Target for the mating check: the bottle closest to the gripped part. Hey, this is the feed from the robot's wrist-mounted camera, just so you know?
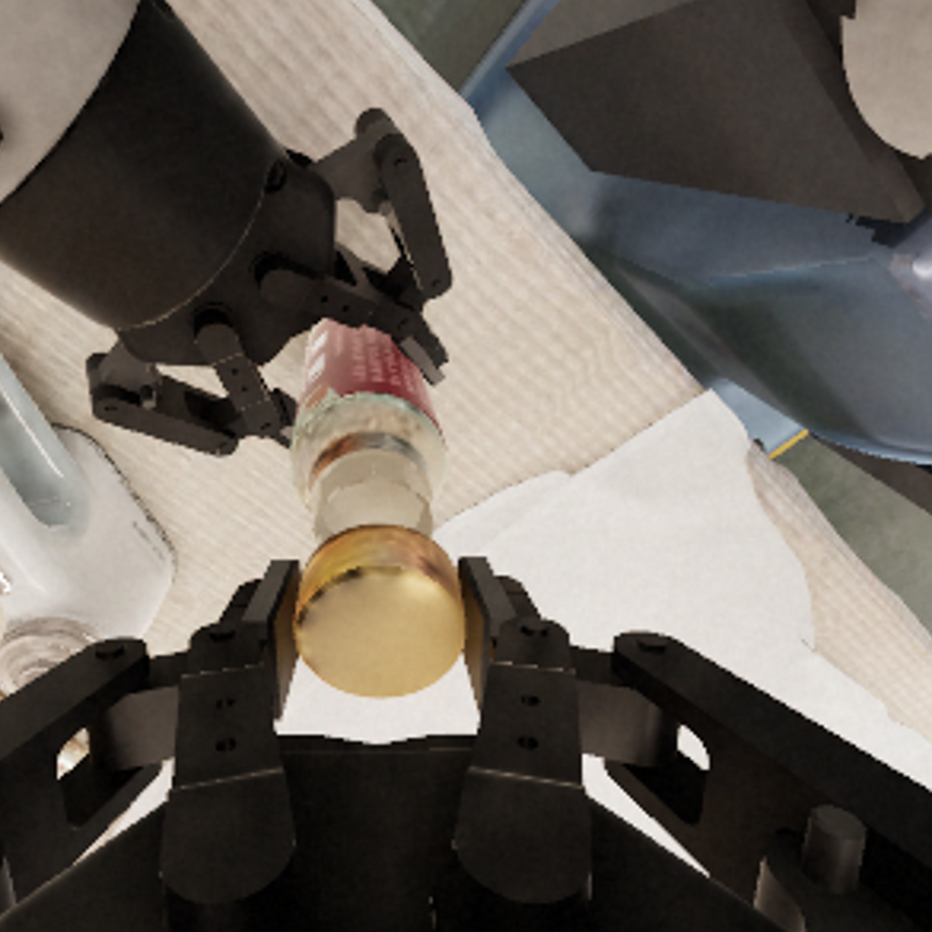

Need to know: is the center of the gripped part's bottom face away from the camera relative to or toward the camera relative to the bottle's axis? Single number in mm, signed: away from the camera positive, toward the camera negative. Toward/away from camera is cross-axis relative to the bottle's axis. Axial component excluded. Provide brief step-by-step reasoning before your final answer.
Leading end at (379, 590), bottle at (373, 529)
Gap along the axis ≈ 23.4 mm
Pushed straight on, it lands at (374, 538)
Its miss has a component of 9.5 px away from the camera
Scale that way ≈ 2.89 px/mm
Offset = 9.5 / 2.89 = 3.3 mm
=> +3.3
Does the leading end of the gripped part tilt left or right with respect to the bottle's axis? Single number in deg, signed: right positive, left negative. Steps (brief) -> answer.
Leading end at (379, 590)
10 mm back along its center line: (379, 615)
If it were straight, that would be at (382, 616)
The difference has a component of 2.5 px left
At about 4.12 px/mm, that's 2.5 / 4.12 = 0.6 mm
Its tail end leans asin(0.6 / 10) = 3° that way, so its leading end points right
=> +3
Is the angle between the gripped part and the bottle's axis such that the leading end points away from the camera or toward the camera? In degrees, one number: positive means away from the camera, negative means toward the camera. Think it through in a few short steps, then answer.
If it were straight, the gripped part would be seen about 39° from end-on
It's seen about 37° from end-on
Its tail end leans 39 - 37 = 2° toward the camera, so its leading end points away from the camera
=> +2
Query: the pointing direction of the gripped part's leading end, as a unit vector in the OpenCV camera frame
[0.02, -0.49, 0.87]
